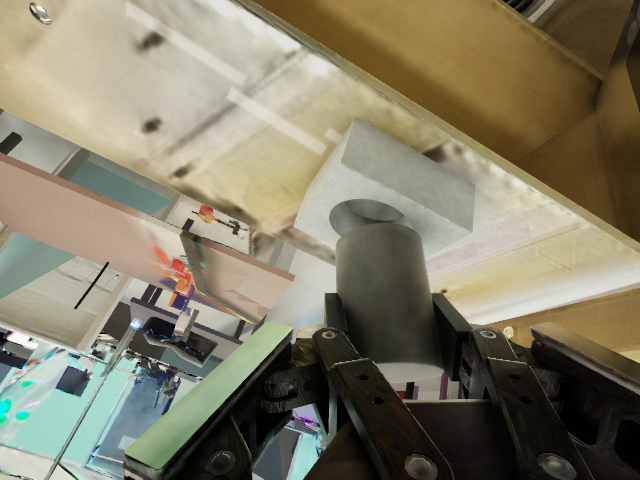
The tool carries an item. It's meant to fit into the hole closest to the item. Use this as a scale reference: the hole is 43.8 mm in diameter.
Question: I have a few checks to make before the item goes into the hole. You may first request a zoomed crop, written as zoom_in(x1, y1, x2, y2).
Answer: zoom_in(290, 160, 550, 420)
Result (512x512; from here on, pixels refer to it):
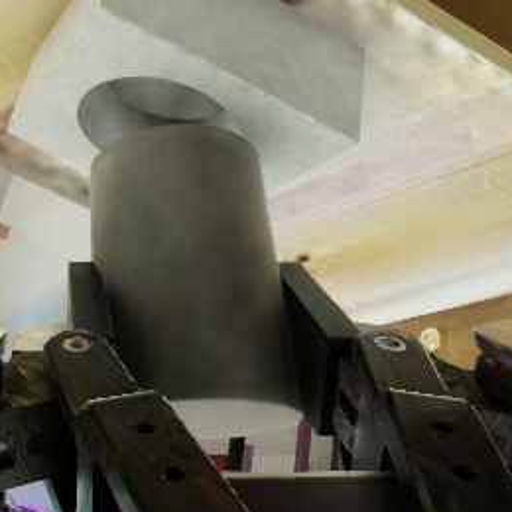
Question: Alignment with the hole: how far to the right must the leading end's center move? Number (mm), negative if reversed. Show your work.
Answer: Leading end at [173, 169], hole at [156, 130]
Gap along the axis ≈ 11.4 mm
Pushed straight in, it lands at [181, 134]
Its miss has a component of 25.6 px to the right
Scale that way ≈ 3.81 px/mm
Offset = 25.6 / 3.81 = 6.7 mm
=> -6.7
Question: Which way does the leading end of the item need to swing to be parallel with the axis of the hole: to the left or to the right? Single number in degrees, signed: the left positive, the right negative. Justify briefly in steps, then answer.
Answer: Leading end at [173, 169]
50 mm back along its center line: [191, 367]
If it were straight, that would be at [130, 358]
The difference has a component of 62.1 px to the right
At about 4.67 px/mm, that's 62.1 / 4.67 = 13.3 mm
Its rear end leans asin(13.3 / 50) = 15° that way, so its leading end points to the left
=> -15
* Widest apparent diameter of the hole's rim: 166 px
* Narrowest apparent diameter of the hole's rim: 94 px
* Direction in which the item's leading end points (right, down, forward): [0.01, -0.85, 0.52]
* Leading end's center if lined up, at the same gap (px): [147, 165]
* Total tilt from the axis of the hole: 15 deg
